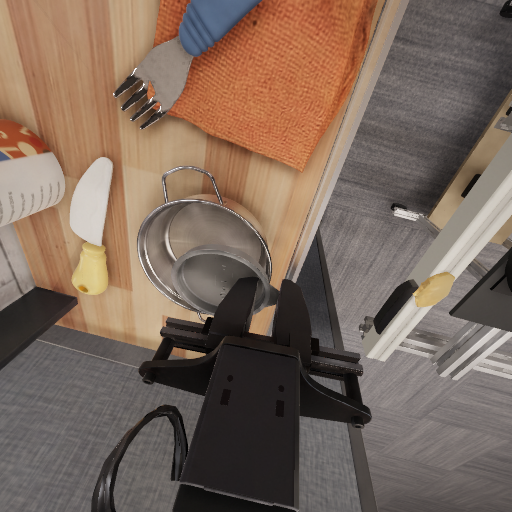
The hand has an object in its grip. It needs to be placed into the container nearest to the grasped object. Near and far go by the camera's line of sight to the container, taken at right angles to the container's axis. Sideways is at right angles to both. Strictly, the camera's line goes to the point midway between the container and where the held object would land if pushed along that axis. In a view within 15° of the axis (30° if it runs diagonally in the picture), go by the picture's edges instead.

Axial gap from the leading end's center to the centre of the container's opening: 11.1 mm
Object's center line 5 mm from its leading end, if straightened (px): (221, 284)
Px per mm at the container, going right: 1.4

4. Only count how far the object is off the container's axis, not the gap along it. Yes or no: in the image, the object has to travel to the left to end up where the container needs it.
Yes

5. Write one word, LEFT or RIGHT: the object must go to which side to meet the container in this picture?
LEFT
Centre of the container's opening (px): (203, 265)
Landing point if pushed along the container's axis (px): (227, 270)
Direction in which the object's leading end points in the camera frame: [0.15, -0.64, 0.76]
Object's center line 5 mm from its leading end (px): (221, 285)
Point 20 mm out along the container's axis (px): (193, 283)

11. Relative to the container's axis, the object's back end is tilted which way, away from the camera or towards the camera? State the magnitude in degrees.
Away, 8 degrees

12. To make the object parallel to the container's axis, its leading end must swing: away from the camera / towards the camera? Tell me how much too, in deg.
Away, 8 degrees
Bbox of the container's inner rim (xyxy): [139, 202, 268, 313]
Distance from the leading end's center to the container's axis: 17.5 mm
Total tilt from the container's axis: 8 degrees
